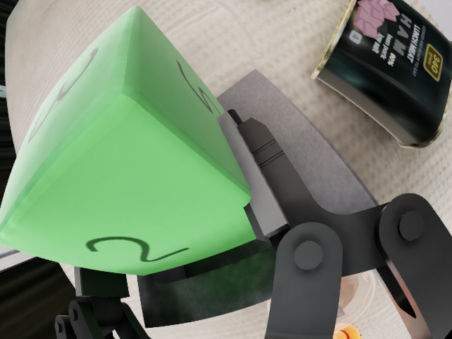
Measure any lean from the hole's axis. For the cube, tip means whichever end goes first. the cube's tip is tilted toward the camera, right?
no
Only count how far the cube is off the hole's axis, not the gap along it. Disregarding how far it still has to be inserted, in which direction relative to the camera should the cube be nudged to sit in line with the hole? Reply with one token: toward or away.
toward
